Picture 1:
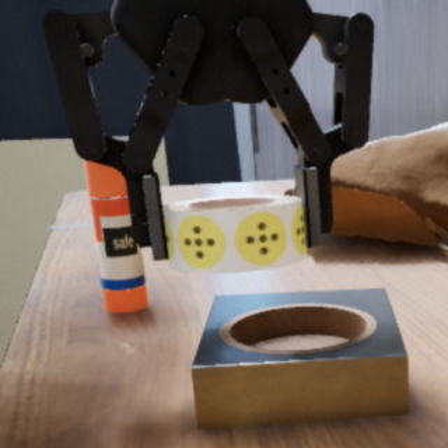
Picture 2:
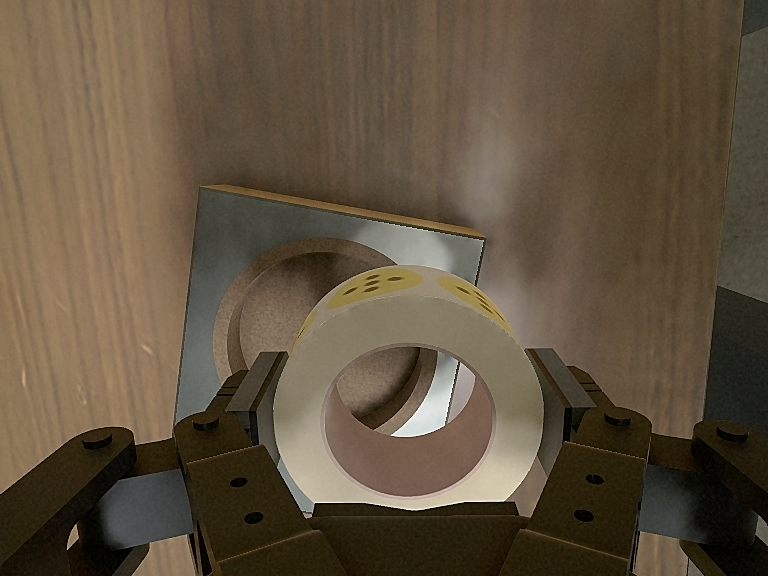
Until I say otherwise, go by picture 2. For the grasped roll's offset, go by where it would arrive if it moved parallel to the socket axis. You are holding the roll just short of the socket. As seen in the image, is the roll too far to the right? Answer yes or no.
Yes
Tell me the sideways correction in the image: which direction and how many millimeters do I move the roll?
Left, 25.7 mm
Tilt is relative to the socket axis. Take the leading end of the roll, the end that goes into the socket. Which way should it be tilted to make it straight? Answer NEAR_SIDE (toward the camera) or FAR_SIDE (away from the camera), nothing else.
FAR_SIDE
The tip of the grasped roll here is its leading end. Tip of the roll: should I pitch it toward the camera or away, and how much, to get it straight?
Away, 5°
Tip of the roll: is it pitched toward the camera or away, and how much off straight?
Toward, 5°
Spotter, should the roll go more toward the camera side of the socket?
No
